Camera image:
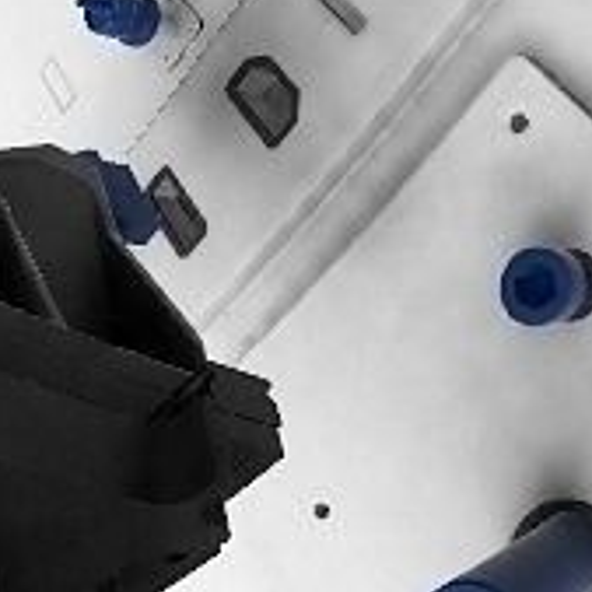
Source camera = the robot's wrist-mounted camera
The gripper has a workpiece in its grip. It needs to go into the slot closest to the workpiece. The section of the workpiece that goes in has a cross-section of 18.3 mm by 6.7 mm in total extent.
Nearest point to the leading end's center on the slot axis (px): (107, 200)
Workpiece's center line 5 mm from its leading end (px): (119, 202)
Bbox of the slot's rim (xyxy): [148, 173, 201, 250]
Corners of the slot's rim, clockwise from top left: (165, 173), (201, 229), (183, 250), (148, 194)
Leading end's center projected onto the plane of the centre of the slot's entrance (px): (203, 214)
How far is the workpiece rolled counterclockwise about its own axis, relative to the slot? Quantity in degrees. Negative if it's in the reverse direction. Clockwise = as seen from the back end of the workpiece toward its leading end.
-3
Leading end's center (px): (136, 204)
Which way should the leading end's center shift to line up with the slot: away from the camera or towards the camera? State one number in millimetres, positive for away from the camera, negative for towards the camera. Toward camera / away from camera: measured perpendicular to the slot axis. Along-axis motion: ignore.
+9.8
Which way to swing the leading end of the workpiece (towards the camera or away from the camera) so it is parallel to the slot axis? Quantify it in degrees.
0 degrees
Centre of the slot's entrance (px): (174, 211)
